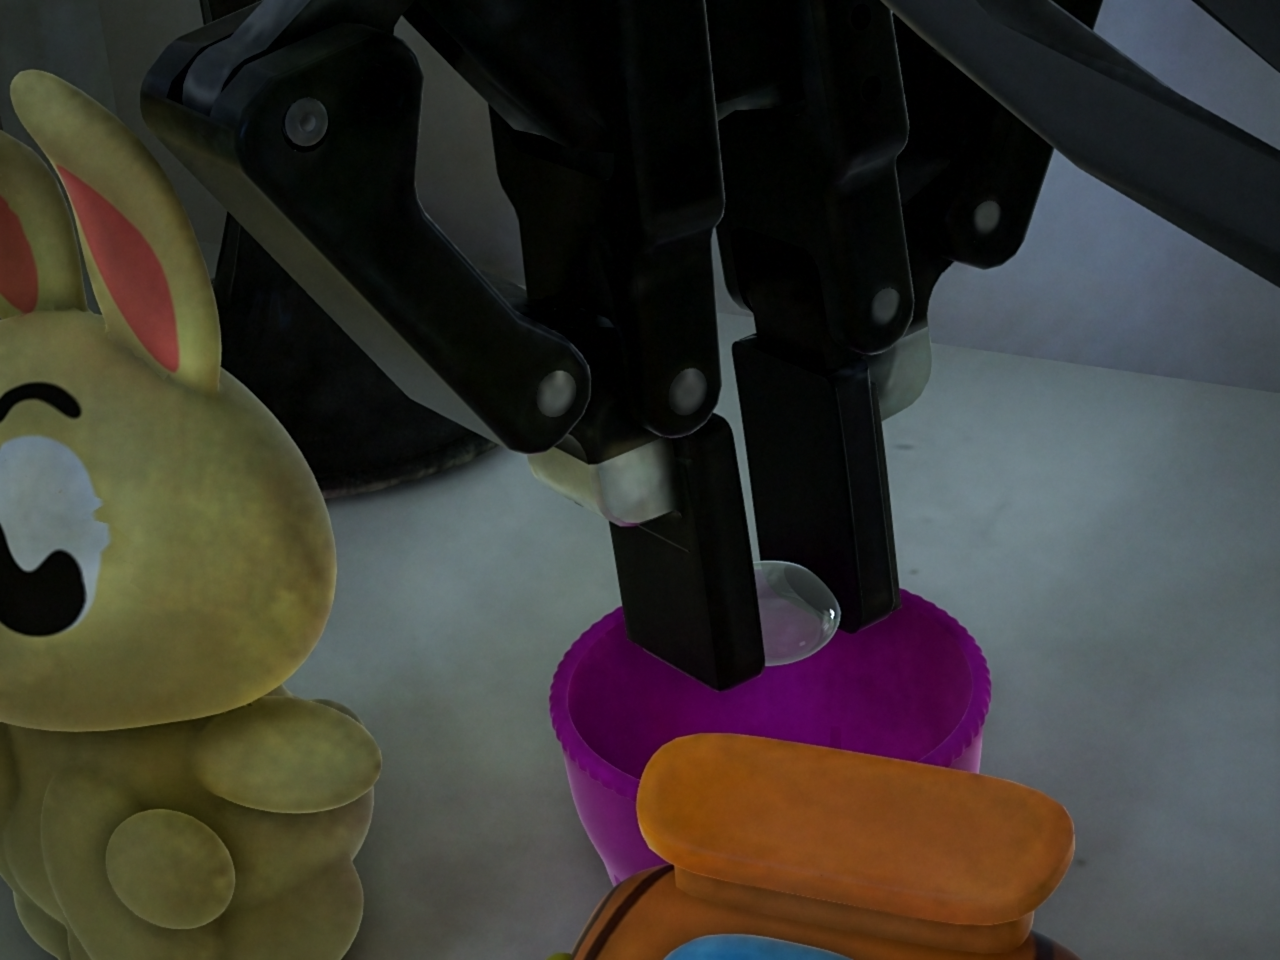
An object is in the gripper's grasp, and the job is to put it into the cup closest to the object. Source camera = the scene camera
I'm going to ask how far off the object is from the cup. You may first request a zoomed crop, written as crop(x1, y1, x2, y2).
crop(480, 230, 1210, 960)
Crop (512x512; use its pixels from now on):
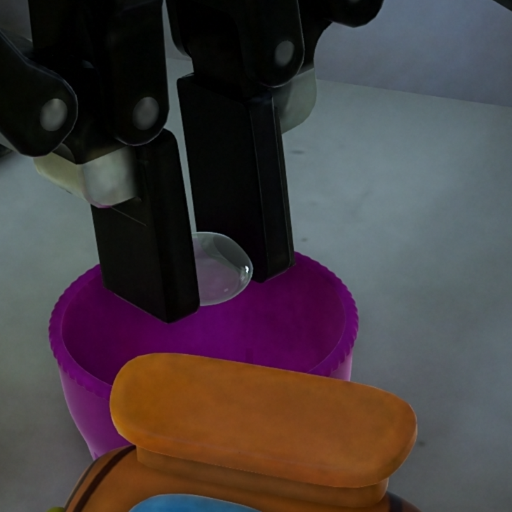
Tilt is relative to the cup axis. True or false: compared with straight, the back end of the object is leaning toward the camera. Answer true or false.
true
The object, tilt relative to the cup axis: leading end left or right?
left
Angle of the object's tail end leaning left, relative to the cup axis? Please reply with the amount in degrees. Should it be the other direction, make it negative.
-2
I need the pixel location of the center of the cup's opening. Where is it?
[202, 315]
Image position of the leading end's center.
[201, 280]
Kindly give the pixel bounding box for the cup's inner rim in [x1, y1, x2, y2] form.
[61, 241, 345, 399]
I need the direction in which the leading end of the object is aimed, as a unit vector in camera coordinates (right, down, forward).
[0.04, 0.83, 0.56]
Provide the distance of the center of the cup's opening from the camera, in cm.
38.0 cm
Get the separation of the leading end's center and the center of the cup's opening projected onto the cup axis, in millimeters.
8.2 mm
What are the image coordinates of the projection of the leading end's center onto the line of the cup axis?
[200, 279]
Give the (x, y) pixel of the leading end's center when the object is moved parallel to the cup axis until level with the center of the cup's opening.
[203, 316]
